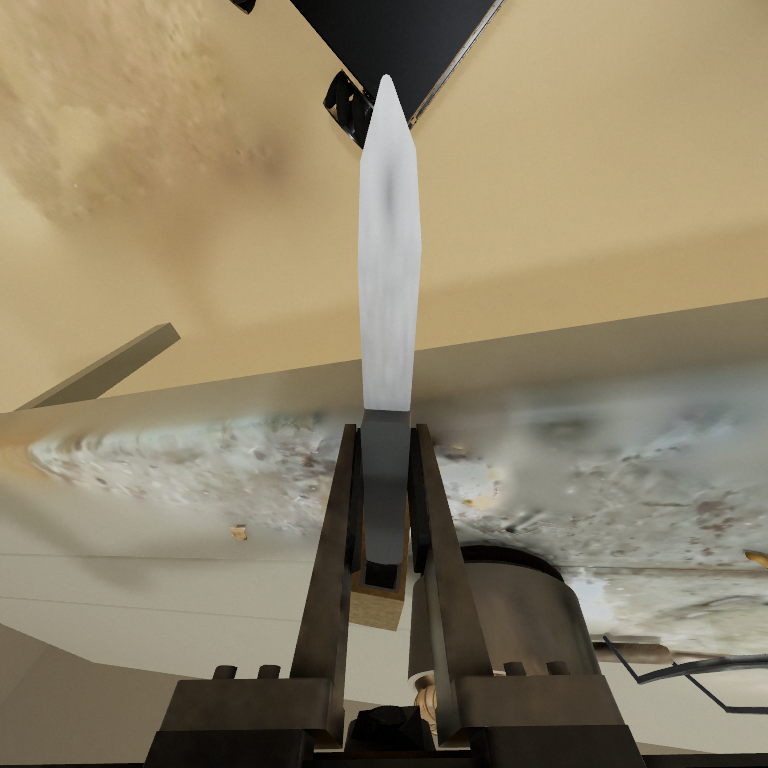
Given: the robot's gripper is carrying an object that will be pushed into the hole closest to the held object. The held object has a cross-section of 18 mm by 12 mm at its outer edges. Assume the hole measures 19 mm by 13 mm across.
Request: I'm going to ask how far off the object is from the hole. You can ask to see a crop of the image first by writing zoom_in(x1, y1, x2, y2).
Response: zoom_in(300, 480, 450, 630)
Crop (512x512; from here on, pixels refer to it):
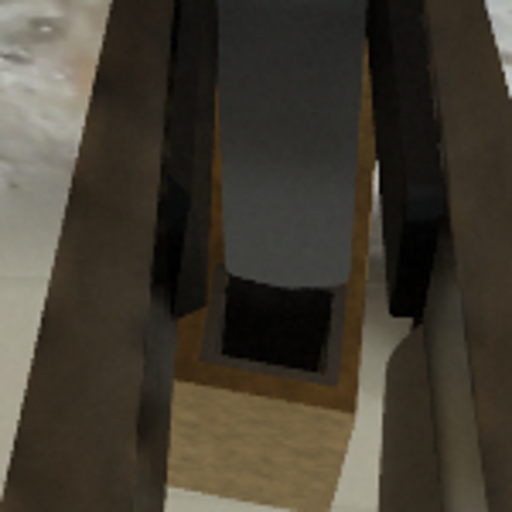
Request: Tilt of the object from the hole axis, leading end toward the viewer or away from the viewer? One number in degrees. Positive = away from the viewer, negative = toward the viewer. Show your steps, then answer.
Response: If it were straight, the object would be seen about 25° from end-on
It's seen about 25° from end-on
Its tail end leans 25 - 25 = 0°
So: 0
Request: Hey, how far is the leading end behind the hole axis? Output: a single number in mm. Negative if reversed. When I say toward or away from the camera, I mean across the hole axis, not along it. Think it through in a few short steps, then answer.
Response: Leading end at [290, 246], hole at [275, 322]
Gap along the axis ≈ 33.8 mm
Pushed straight in, it lands at [276, 341]
Its miss has a component of 18.4 px toward the viewer
Scale that way ≈ 6.37 px/mm
Offset = 18.4 / 6.37 = 2.9 mm
So: -2.9
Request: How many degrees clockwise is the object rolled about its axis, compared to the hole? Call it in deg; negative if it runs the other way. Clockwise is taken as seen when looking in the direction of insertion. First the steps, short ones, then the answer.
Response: Across its leading end, its midline runs from [257, 243] to [323, 249]
Matched to the hole, that would run from [257, 241] to [323, 251]
So it's rolled about 3° anticlockwise
So: -3
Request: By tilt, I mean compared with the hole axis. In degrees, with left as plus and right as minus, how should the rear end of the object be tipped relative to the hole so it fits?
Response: -4°
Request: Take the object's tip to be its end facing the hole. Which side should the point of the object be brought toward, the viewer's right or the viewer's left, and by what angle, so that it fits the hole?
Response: The viewer's left, 4°
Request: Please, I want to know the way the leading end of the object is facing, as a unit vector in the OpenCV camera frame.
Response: [0.00, 0.80, 0.60]
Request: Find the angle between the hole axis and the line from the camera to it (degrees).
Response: 22
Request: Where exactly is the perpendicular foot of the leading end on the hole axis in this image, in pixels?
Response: [288, 226]
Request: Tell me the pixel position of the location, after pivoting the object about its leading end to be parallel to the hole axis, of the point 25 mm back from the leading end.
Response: [302, 159]
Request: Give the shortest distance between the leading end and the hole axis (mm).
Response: 3.0
